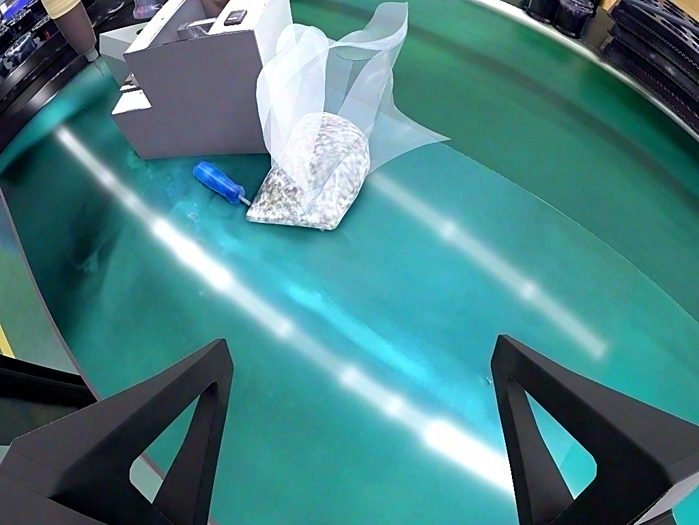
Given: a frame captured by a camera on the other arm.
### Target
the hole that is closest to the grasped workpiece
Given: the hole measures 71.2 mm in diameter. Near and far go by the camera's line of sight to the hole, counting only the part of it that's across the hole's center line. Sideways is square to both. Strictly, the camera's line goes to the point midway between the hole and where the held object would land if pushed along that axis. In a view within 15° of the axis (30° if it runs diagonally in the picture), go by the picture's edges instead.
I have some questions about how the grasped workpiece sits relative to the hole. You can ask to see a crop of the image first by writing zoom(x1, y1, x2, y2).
zoom(120, 0, 220, 100)
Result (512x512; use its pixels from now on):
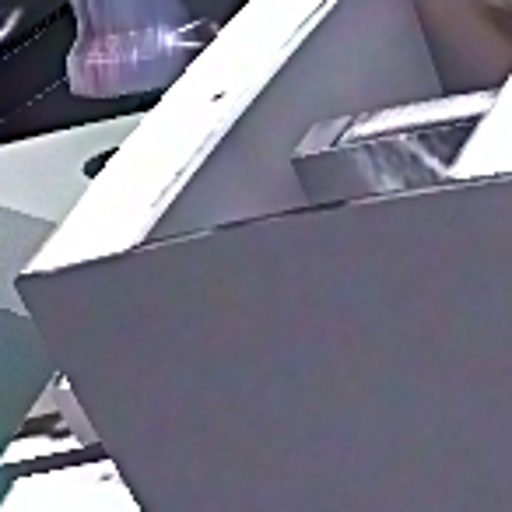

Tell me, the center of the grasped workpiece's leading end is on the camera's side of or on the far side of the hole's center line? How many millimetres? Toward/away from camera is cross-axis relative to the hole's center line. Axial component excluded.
Unclear from this view: somewhere between 15.0 mm to the camera's side and 4.0 mm to the far side. A closer look or another angle would help.

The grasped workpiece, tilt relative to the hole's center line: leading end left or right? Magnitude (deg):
9.5° right

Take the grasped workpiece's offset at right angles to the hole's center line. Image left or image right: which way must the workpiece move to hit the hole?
Image right

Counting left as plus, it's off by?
5.0 mm

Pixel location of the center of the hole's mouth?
(194, 161)

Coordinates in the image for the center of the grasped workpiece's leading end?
(186, 68)

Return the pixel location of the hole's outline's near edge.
(193, 189)

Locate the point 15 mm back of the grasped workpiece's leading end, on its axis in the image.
(183, 21)

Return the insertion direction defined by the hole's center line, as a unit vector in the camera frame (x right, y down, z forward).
[-0.29, 0.64, 0.71]

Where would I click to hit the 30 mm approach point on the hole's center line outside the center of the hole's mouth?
(202, 70)

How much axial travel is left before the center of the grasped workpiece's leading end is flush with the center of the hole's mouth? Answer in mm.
33.0 mm

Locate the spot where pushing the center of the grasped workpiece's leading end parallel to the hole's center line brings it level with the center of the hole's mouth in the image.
(178, 170)

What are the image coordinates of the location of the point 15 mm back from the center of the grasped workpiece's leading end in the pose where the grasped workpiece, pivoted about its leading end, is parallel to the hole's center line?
(191, 21)
